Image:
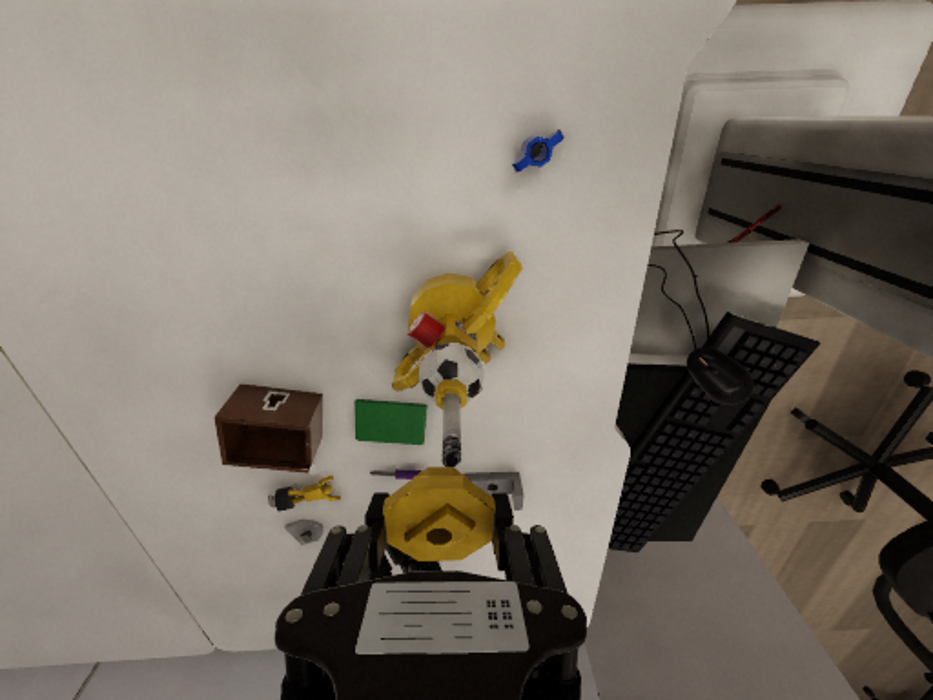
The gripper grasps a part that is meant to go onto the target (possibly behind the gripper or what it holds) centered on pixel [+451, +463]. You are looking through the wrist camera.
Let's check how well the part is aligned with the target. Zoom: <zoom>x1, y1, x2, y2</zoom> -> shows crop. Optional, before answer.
<zoom>340, 370, 530, 560</zoom>
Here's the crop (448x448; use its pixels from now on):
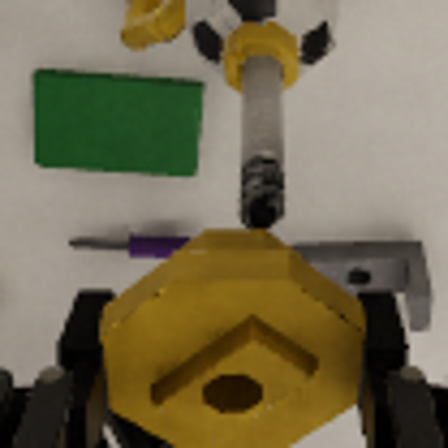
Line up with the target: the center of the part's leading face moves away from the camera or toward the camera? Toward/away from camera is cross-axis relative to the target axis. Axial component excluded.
Toward
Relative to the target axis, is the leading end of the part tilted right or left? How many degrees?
0 deg
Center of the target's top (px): (262, 221)
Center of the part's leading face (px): (236, 277)
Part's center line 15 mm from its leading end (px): (234, 339)
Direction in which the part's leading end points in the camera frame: [-0.04, -0.49, 0.87]
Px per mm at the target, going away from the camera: 3.4
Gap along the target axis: 12.4 mm
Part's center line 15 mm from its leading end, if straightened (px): (234, 340)
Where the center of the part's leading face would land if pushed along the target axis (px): (237, 232)
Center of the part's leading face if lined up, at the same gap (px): (262, 267)
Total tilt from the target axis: 1 deg
